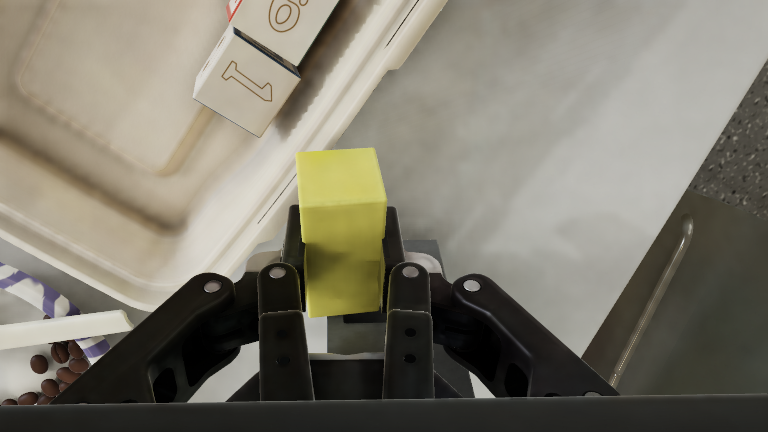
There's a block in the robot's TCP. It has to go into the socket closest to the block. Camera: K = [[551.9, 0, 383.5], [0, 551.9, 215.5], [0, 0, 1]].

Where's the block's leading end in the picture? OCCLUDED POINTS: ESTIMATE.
[340, 287]

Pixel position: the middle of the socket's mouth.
[378, 295]

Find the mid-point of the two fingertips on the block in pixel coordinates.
[341, 225]

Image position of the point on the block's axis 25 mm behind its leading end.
[340, 246]

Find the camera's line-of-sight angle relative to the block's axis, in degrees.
38

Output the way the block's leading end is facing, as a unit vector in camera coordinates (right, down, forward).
[-0.05, 0.71, 0.70]

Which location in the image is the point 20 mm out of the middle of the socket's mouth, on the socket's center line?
[380, 259]

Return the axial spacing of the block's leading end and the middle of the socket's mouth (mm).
2

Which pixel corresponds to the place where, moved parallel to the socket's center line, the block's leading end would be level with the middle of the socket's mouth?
[340, 291]

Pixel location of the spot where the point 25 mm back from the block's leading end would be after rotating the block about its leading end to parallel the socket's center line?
[341, 240]

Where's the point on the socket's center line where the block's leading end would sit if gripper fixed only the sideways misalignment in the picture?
[378, 291]

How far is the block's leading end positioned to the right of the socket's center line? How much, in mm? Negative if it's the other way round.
-15

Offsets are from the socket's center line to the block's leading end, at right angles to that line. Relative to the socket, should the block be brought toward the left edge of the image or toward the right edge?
It should be brought toward the right edge.

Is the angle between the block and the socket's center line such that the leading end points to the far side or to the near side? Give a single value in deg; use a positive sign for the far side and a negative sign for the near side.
+7

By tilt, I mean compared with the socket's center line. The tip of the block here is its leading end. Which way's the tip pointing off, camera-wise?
Away from the camera.

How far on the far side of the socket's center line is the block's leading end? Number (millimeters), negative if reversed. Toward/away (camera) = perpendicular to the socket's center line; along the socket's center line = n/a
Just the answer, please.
+1

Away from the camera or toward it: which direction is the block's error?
Away from the camera.

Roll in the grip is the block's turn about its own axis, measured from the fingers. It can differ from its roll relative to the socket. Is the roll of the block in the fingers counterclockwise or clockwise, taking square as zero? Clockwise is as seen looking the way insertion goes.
Counterclockwise

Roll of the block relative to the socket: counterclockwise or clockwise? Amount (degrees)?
5° counterclockwise

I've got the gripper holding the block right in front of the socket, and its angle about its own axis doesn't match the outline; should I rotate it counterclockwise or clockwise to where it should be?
Rotate it 5° clockwise.

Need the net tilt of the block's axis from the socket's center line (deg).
7
